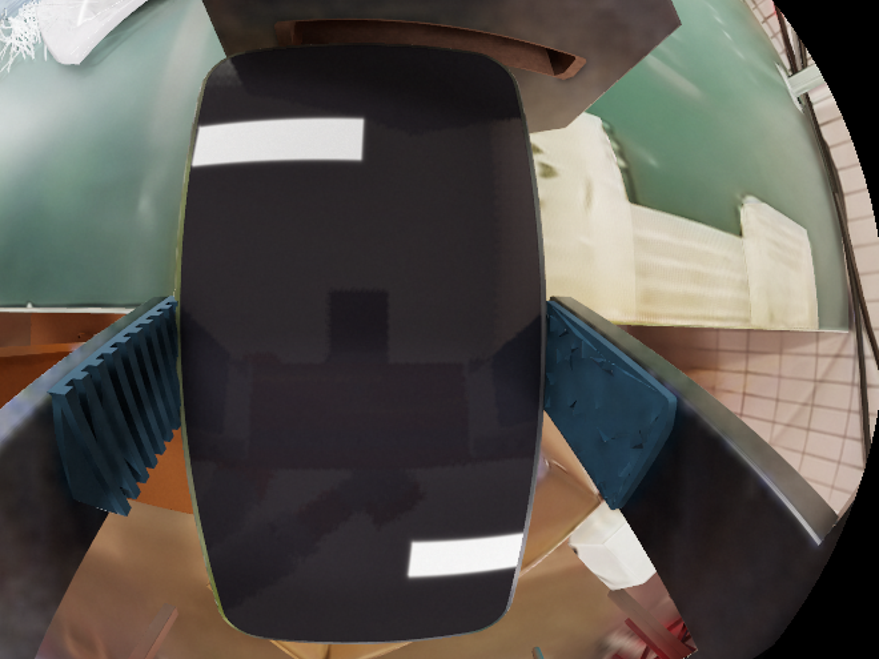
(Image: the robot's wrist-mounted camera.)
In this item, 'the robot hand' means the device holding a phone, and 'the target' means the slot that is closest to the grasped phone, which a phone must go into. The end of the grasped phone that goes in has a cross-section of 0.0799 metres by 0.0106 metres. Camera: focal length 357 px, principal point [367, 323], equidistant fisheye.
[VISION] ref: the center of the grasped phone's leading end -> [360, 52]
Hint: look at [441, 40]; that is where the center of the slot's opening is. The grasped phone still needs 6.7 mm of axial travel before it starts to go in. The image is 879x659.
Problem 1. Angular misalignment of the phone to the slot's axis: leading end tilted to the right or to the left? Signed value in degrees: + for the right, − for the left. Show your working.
Leading end at [360, 52]
50 mm back along its center line: [361, 230]
If it were straight, that would be at [361, 230]
The difference has a component of 1.0 px to the left
At about 4.72 px/mm, that's 1.0 / 4.72 = 0.2 mm
Its tail end leans asin(0.2 / 50) = 0° that way
Final answer: 0

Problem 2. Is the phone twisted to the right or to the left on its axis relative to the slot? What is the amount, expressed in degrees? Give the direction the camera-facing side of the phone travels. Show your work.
Across its leading end, its midline runs from [231, 62] to [488, 63]
Matched to the slot, that would run from [230, 61] to [488, 65]
So it's rolled about 1° to the left
Final answer: 1 deg left

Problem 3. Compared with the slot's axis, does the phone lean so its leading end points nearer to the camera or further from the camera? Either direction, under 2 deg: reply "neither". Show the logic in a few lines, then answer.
If it were straight, the phone would be seen about 46° from end-on
It's seen about 47° from end-on
Its tail end leans 47 - 46 = 1° further from the camera, so its leading end points nearer to the camera
Final answer: neither

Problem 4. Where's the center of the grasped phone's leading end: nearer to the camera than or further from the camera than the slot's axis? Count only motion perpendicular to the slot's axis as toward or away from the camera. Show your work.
Leading end at [360, 52], slot at [441, 40]
Gap along the axis ≈ 6.7 mm
Pushed straight in, it lands at [360, 36]
Its miss has a component of 8.2 px nearer to the camera
Scale that way ≈ 2.43 px/mm
Offset = 8.2 / 2.43 = 3.4 mm
Final answer: nearer
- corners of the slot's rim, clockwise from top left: [288, 22], [577, 57], [559, 77], [293, 49]
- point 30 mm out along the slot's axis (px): [454, 126]
